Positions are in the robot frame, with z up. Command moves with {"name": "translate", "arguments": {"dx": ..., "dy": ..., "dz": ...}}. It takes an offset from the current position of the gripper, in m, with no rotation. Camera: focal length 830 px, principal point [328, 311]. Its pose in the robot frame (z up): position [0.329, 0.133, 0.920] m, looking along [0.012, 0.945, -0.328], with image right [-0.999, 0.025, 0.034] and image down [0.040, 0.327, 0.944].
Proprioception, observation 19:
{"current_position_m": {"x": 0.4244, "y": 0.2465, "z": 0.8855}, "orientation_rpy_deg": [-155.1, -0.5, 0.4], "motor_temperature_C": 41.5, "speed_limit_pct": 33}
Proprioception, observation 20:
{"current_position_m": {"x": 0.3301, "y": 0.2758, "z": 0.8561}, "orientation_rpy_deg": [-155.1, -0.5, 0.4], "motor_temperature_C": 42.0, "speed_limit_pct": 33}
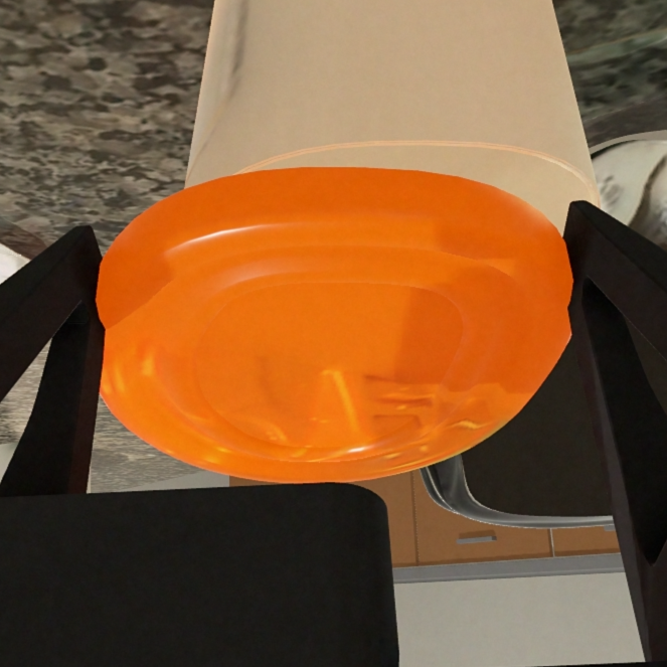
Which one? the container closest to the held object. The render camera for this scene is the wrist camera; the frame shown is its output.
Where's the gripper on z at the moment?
0.8561
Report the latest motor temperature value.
42.0 C
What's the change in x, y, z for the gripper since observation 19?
{"x": -0.0943, "y": 0.0293, "z": -0.0294}
